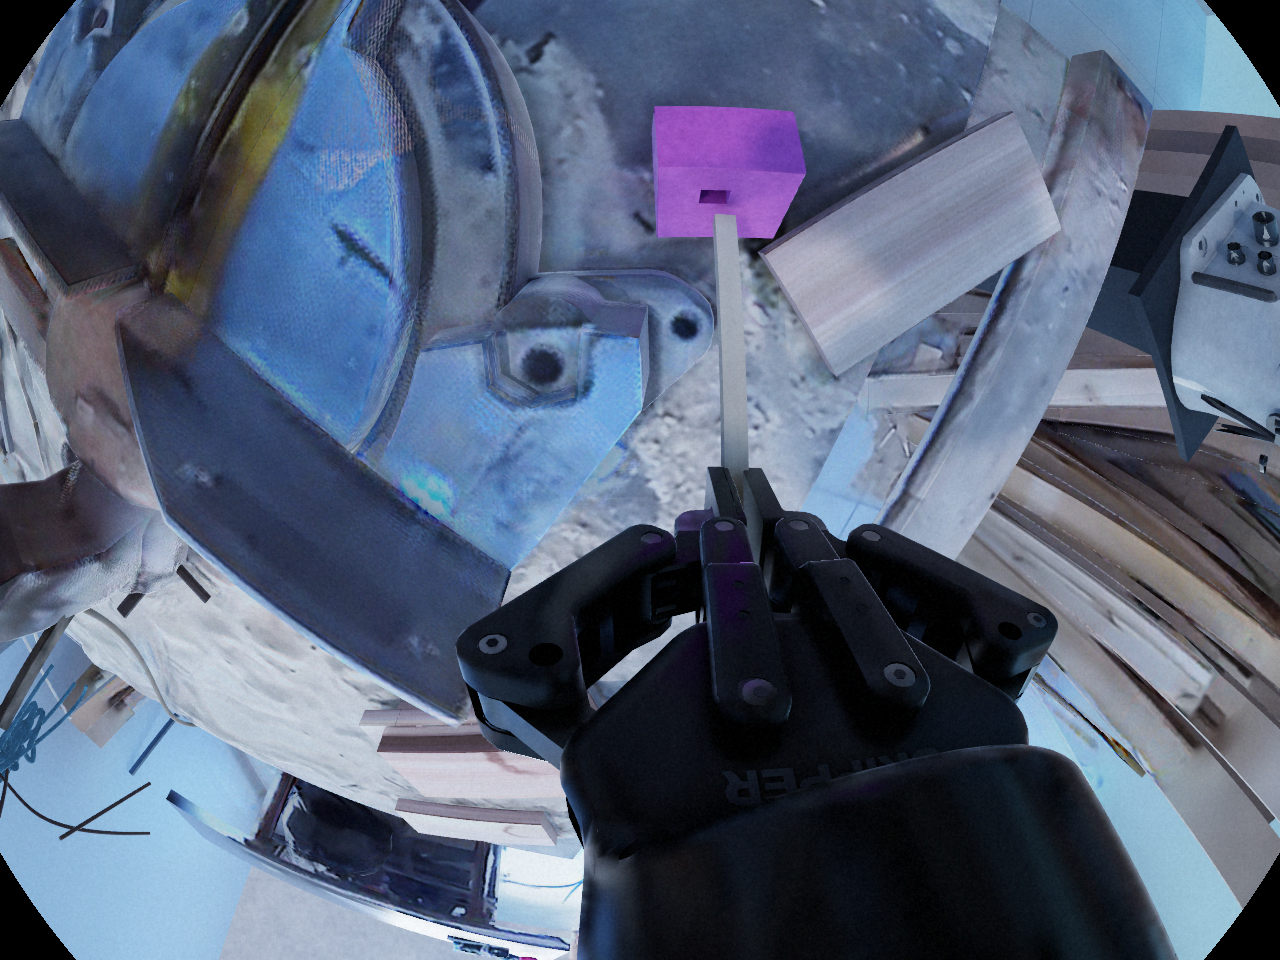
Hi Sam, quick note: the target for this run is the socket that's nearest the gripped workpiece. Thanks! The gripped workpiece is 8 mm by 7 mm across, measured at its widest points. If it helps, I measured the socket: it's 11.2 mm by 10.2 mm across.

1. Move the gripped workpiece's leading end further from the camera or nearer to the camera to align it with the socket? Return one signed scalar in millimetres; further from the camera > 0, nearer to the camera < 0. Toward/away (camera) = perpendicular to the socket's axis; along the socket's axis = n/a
-6.4
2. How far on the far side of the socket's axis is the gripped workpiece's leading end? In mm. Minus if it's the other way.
6.4
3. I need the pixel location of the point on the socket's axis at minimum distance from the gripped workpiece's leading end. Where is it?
(715, 212)
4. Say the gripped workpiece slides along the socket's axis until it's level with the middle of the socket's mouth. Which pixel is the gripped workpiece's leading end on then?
(722, 204)
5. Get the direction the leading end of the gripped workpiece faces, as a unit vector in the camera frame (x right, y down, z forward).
[0.01, -0.99, 0.11]
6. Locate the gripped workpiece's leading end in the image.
(723, 219)
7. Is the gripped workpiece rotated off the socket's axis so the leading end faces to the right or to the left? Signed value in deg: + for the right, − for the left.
1
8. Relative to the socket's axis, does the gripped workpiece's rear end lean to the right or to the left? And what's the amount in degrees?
1° left
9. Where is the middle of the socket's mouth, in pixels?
(714, 196)
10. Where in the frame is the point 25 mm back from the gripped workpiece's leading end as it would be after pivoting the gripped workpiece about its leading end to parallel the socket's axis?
(729, 277)
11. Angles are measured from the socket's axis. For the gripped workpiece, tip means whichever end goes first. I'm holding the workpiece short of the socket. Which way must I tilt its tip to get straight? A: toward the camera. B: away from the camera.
A
